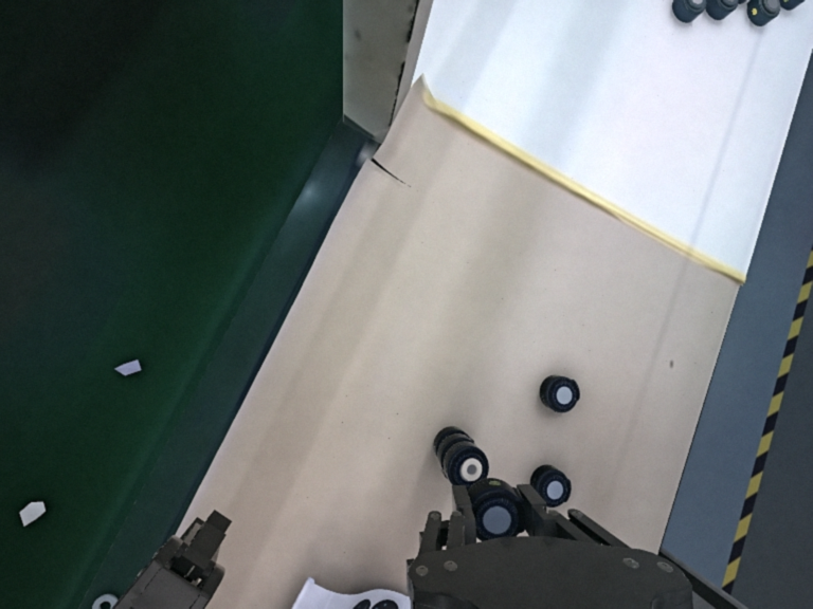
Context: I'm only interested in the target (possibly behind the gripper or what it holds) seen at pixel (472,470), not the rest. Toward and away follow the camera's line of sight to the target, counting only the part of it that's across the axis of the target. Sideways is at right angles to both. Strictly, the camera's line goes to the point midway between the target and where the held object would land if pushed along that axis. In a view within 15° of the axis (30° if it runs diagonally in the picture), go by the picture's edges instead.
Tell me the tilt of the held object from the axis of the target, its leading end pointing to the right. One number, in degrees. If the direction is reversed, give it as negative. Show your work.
Leading end at x=492, y=504
10 mm back along its center line: x=497, y=517
If it were straight, that would be at x=501, y=515
The difference has a component of 4.1 px to the left
At about 2.03 px/mm, that's 4.1 / 2.03 = 2.0 mm
Its rear end leans asin(2.0 / 10) = 12° that way, so its leading end points to the right
Final answer: 12
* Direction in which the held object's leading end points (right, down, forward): [0.01, -0.03, 1.00]
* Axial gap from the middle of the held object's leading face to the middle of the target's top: 36.8 mm
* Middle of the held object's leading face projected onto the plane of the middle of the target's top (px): x=467, y=472
